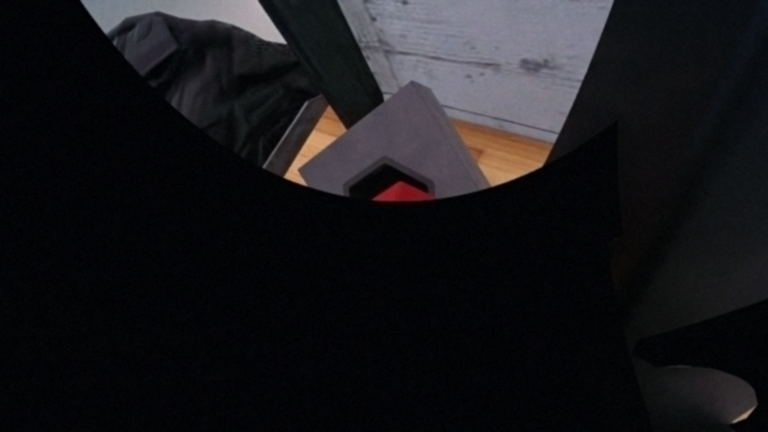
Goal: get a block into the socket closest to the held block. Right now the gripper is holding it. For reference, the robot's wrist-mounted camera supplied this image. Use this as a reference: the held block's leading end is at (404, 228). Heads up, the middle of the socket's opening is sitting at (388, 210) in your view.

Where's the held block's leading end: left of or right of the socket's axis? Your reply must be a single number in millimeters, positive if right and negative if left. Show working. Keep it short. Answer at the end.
Leading end at (404, 228), socket at (388, 210)
Gap along the axis ≈ 16.6 mm
Pushed straight in, it lands at (413, 218)
Its miss has a component of 25.1 px right
Scale that way ≈ 1.99 px/mm
Offset = 25.1 / 1.99 = 12.6 mm
Final answer: +12.6
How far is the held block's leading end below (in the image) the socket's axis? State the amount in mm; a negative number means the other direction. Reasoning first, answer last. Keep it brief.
Leading end at (404, 228), socket at (388, 210)
Gap along the axis ≈ 16.6 mm
Pushed straight in, it lands at (413, 218)
Its miss has a component of 6.7 px down in the image
Scale that way ≈ 2.0 px/mm
Offset = 6.7 / 2.0 = 3.4 mm
Final answer: +3.4
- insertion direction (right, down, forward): [0.32, -0.24, 0.91]
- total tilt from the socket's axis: 14 deg
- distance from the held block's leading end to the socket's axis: 13.0 mm
